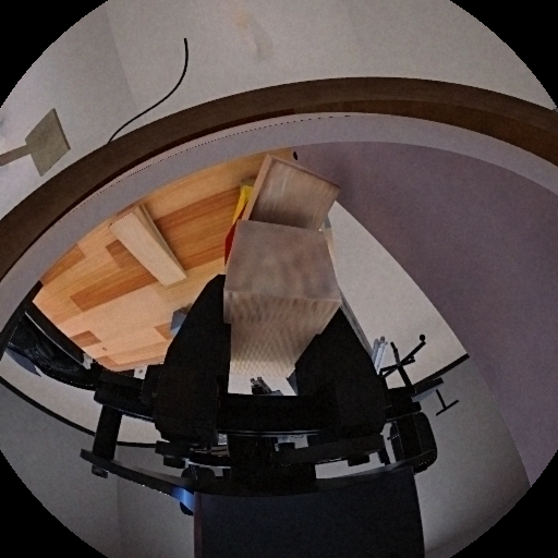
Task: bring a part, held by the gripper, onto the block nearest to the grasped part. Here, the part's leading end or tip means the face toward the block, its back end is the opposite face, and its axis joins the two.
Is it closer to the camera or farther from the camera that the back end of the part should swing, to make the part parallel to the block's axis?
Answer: closer

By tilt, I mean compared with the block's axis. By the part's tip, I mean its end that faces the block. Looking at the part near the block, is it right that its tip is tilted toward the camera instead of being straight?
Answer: Yes

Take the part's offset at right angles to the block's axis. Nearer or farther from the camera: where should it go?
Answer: nearer

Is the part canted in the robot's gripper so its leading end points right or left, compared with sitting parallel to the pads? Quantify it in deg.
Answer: 0°

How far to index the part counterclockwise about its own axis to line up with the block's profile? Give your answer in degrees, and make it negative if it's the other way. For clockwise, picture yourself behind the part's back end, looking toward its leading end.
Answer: -13

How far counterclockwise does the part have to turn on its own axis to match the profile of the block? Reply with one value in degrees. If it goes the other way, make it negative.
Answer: -13

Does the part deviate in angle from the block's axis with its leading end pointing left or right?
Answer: right

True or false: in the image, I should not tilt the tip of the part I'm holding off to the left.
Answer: False

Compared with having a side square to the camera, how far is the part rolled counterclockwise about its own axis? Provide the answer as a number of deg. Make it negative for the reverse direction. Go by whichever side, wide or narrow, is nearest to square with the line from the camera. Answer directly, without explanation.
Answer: -8
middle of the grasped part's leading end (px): (267, 285)
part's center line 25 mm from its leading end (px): (267, 339)
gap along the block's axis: 7.1 mm
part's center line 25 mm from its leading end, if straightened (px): (278, 333)
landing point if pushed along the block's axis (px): (265, 274)
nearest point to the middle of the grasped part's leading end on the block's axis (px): (266, 282)
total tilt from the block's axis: 12°
